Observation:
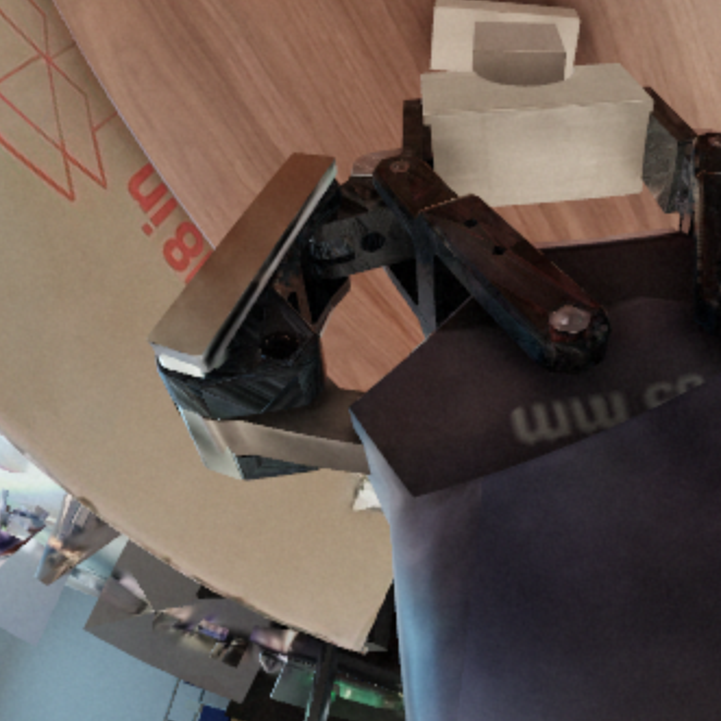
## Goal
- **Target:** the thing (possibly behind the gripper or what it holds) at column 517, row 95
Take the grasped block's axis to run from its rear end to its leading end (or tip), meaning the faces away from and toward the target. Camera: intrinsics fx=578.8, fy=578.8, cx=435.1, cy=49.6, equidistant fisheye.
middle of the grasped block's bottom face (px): [522, 112]
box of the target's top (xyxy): [469, 49, 567, 138]
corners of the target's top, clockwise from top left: [471, 49], [567, 51], [560, 138], [469, 136]
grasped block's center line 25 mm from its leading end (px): [539, 150]
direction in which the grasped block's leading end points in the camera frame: [-0.04, -0.31, 0.95]
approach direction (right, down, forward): [0.08, -0.35, 0.93]
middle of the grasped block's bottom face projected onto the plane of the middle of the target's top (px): [521, 103]
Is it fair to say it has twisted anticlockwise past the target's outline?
Yes
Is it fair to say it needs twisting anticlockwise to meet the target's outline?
No
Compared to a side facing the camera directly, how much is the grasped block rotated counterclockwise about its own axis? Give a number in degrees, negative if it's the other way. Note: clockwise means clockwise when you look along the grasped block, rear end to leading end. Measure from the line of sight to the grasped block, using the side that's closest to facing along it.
-22.4
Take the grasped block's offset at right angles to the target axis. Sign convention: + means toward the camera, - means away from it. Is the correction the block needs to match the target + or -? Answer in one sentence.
The correction is +.
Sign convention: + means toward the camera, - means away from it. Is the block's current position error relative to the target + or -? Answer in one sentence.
The error is -.
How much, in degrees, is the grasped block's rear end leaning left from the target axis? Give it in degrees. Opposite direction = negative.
-7.3
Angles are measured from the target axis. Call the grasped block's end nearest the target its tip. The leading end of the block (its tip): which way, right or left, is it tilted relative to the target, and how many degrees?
Left, 7.3°
